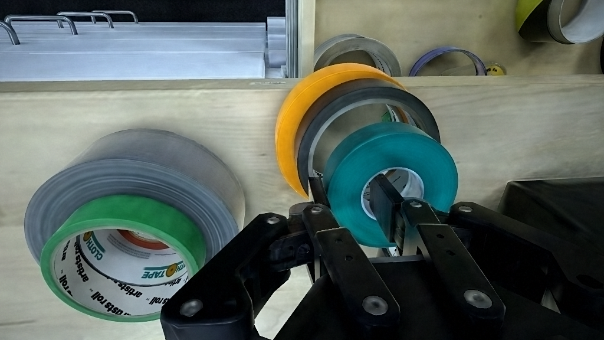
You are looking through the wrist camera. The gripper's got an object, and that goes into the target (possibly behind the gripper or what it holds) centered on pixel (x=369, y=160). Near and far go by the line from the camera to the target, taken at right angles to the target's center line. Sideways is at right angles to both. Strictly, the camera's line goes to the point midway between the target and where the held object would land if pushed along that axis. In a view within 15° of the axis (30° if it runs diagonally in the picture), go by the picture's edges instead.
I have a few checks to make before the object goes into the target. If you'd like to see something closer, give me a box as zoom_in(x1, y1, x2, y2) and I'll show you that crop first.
zoom_in(290, 90, 480, 280)
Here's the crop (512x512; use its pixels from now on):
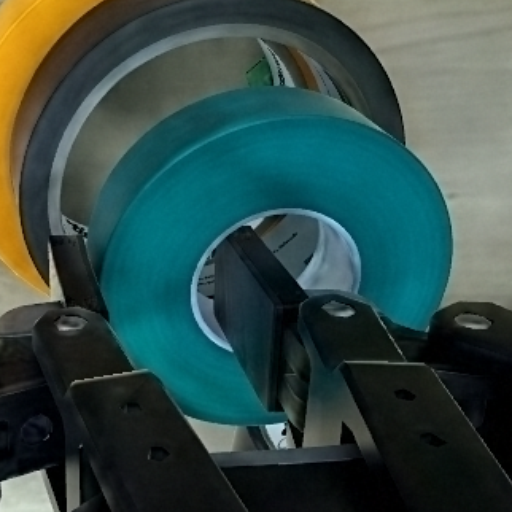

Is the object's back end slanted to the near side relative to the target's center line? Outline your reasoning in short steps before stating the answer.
Leading end at (246, 241)
10 mm back along its center line: (260, 262)
If it were straight, that would be at (262, 265)
The difference has a component of 2.8 px to the near side
At about 3.71 px/mm, that's 2.8 / 3.71 = 0.8 mm
Its back end leans asin(0.8 / 10) = 5° that way, so its leading end points to the far side
Answer: yes

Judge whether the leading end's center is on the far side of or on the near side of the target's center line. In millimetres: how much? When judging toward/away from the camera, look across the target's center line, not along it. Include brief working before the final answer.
Leading end at (246, 241), target at (212, 190)
Gap along the axis ≈ 17.3 mm
Pushed straight in, it lands at (223, 205)
Its miss has a component of 18.2 px to the far side
Scale that way ≈ 3.46 px/mm
Offset = 18.2 / 3.46 = 5.3 mm
Answer: far side, 5.3 mm

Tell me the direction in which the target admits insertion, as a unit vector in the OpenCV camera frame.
[-0.10, -0.49, 0.87]

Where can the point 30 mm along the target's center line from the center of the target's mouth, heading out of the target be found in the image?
(255, 256)

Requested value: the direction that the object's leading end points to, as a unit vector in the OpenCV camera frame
[-0.06, -0.43, 0.90]
